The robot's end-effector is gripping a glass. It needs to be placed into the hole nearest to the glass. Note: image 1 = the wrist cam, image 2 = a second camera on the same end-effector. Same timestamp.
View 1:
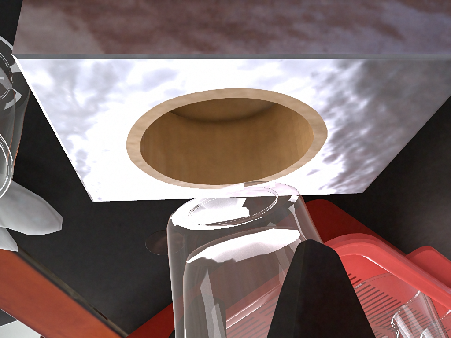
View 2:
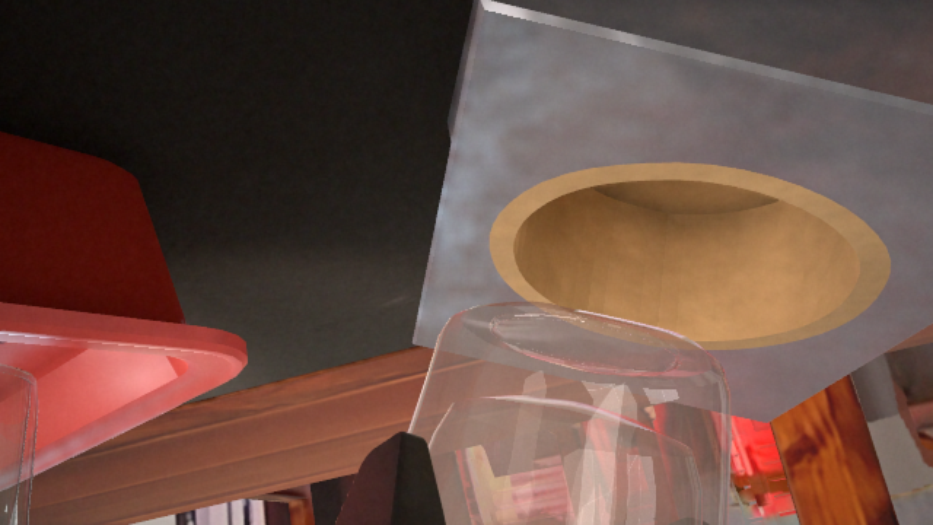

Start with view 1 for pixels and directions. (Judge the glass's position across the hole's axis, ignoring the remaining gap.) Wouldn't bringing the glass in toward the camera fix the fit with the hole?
Yes

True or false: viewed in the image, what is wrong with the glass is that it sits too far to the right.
True

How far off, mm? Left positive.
-1.2 mm

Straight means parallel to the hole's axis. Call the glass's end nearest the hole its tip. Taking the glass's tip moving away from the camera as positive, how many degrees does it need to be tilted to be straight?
2°

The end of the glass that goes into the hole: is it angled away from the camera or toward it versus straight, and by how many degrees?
Toward the camera, 2°

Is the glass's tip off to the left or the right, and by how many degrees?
The left, 8°

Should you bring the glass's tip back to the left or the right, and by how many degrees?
The right, 8°

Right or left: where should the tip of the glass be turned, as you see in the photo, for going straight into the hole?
right
